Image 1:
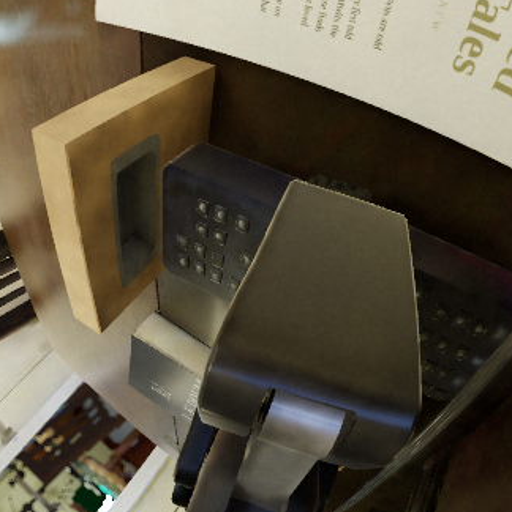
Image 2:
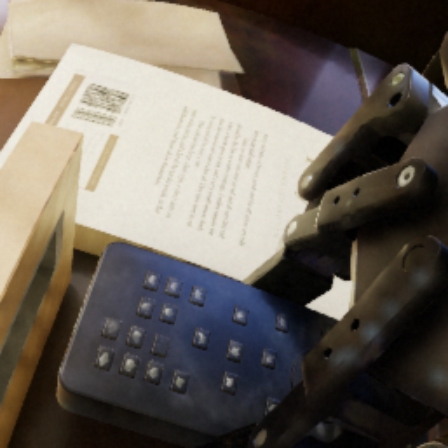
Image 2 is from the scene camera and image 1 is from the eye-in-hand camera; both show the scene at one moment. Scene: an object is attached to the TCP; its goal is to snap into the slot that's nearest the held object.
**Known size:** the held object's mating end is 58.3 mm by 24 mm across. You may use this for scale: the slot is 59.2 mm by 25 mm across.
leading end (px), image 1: [176, 207]
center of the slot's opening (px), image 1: [138, 216]
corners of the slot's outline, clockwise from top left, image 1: [114, 174], [156, 146], [156, 247], [124, 278]
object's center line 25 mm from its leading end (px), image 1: [228, 230]
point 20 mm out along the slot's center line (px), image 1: [175, 235]
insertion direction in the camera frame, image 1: [-0.87, -0.41, 0.27]
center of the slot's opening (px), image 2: [24, 320]
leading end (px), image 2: [79, 320]
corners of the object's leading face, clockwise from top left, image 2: [106, 240], [98, 274], [53, 403], [55, 380]
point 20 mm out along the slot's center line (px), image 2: [84, 339]
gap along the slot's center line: 16 mm
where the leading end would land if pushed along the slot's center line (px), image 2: [35, 306]
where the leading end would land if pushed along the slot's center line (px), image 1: [147, 192]

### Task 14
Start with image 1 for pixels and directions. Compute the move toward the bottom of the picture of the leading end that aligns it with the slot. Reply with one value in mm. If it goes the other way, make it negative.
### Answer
11

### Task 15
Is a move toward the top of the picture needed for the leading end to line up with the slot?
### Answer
no

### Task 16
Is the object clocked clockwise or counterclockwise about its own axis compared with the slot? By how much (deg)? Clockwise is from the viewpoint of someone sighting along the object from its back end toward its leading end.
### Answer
1° clockwise

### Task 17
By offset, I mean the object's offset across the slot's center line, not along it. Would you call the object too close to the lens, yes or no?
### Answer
Yes

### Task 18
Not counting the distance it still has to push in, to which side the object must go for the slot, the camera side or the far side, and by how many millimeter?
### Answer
To the far side, 2 mm.

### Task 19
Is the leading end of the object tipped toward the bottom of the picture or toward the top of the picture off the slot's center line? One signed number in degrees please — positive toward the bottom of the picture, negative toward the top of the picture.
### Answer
1
